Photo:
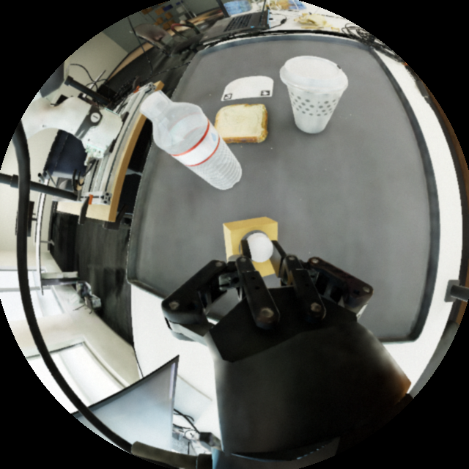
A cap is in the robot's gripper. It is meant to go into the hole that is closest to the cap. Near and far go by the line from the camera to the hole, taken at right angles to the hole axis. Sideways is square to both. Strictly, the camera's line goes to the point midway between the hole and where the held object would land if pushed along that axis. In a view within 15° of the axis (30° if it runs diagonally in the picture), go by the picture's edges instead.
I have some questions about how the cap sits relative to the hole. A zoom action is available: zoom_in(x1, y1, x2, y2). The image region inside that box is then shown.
zoom_in(200, 200, 300, 300)
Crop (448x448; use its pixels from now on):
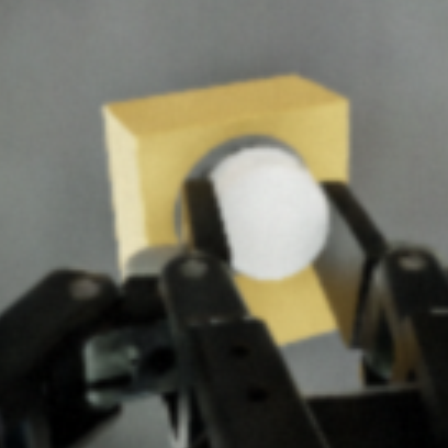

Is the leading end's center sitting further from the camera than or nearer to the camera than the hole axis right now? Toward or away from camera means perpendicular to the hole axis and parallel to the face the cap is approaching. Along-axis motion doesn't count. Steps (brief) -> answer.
Leading end at (259, 204), hole at (245, 207)
Gap along the axis ≈ 14.4 mm
Pushed straight in, it lands at (234, 183)
Its miss has a component of 24.2 px nearer to the camera
Scale that way ≈ 3.38 px/mm
Offset = 24.2 / 3.38 = 7.2 mm
Answer: Nearer

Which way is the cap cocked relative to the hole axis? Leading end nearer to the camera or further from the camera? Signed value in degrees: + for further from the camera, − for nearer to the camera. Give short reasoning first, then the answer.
If it were straight, the cap would be seen about 34° from end-on
It's seen about 19° from end-on
Its rear end leans 34 - 19 = 15° nearer to the camera, so its leading end points further from the camera
Answer: +15

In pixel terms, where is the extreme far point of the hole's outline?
(284, 240)

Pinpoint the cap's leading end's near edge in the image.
(217, 165)

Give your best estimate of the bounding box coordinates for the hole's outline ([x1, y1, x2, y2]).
[186, 146, 302, 265]

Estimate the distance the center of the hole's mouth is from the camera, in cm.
19.0 cm

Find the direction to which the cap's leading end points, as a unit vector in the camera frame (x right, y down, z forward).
[-0.05, -0.20, 0.98]

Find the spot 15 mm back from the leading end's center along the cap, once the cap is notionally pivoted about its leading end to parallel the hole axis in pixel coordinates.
(288, 230)

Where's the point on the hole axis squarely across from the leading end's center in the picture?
(270, 229)
